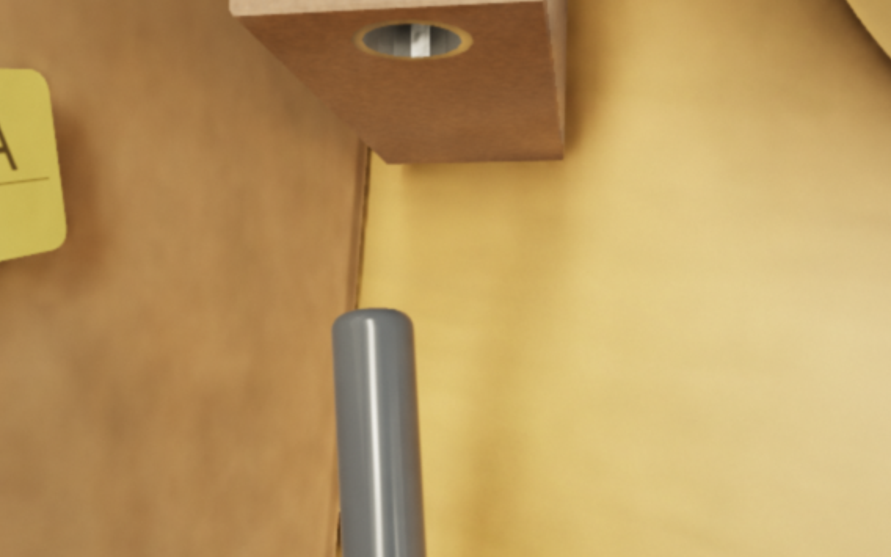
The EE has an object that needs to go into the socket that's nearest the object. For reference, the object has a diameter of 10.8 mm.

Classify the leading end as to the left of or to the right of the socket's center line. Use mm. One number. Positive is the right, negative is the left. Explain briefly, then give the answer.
Leading end at [372, 314], socket at [412, 41]
Gap along the axis ≈ 32.6 mm
Pushed straight in, it lands at [373, 58]
Its miss has a component of 38.8 px to the left
Scale that way ≈ 8.04 px/mm
Offset = 38.8 / 8.04 = 4.8 mm
=> -4.8
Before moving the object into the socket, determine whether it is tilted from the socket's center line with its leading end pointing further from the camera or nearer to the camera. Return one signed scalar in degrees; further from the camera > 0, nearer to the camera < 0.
11
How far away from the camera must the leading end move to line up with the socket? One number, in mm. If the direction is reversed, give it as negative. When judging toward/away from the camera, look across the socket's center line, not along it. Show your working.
Leading end at [372, 314], socket at [412, 41]
Gap along the axis ≈ 32.6 mm
Pushed straight in, it lands at [373, 58]
Its miss has a component of 17.7 px further from the camera
Scale that way ≈ 2.6 px/mm
Offset = 17.7 / 2.6 = 6.8 mm
=> -6.8
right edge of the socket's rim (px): [462, 42]
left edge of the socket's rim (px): [361, 40]
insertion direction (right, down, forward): [0.01, -1.00, -0.09]
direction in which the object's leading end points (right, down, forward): [-0.06, -0.99, 0.10]
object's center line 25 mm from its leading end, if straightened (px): [371, 503]
